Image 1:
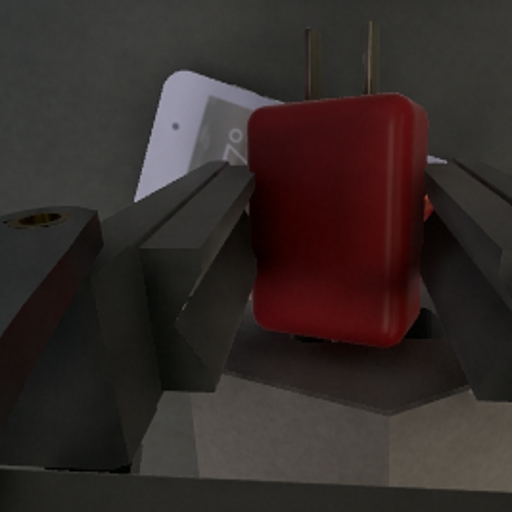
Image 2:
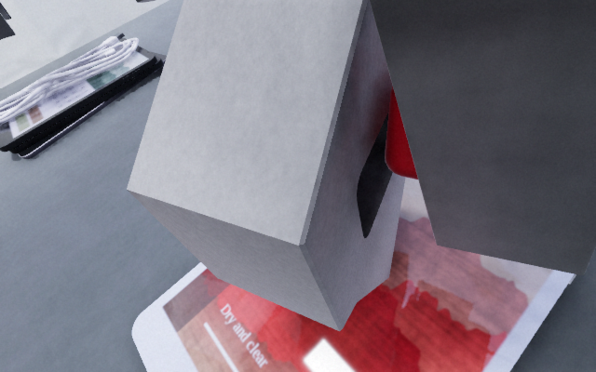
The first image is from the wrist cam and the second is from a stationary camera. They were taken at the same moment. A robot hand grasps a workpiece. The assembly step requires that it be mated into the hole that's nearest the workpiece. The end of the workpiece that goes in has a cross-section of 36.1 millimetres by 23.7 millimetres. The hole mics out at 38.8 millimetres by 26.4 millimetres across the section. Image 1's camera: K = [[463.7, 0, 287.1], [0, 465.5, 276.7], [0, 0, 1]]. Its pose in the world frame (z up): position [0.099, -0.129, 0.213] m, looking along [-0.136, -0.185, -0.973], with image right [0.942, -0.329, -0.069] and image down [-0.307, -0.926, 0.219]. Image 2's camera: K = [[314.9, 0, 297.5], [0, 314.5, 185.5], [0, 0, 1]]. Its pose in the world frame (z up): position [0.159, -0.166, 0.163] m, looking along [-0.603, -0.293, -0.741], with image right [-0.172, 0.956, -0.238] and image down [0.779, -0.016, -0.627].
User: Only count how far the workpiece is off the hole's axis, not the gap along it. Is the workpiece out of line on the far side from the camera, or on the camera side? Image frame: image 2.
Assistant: On the camera side, 4 mm.
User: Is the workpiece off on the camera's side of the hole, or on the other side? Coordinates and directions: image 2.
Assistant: the camera's side
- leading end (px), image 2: x=403, y=108
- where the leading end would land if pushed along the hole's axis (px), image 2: x=390, y=107
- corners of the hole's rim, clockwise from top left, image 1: x=293, y=310, x=428, y=305, x=453, y=338, x=286, y=342
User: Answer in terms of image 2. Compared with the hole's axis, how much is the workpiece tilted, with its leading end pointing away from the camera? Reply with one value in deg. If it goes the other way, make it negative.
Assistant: +1
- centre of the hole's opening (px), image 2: x=383, y=163
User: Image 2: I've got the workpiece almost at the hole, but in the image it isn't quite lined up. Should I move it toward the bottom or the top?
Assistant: bottom
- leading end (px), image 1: x=335, y=327
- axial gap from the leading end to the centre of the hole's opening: 3 mm
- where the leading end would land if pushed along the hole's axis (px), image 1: x=336, y=341
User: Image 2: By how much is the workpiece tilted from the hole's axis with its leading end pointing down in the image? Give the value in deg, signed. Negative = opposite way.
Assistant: -1
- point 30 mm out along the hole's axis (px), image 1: x=361, y=206
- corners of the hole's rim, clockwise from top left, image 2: x=402, y=81, x=401, y=149, x=364, y=246, x=354, y=186
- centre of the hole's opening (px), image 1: x=364, y=322
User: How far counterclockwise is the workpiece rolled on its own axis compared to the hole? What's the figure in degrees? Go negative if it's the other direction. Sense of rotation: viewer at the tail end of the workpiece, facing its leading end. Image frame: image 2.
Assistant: -24
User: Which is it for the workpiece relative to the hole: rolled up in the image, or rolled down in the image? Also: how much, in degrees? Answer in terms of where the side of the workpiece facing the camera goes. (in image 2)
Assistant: 24 deg up
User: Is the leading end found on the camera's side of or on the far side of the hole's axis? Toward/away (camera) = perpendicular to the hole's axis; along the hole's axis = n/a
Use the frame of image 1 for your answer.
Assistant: camera's side
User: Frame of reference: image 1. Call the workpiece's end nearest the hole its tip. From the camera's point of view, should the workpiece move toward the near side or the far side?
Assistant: Toward the far side.
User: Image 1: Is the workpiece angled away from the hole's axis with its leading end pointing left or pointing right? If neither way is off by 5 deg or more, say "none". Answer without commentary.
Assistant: none
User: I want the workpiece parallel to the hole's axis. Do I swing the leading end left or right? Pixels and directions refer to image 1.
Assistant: right
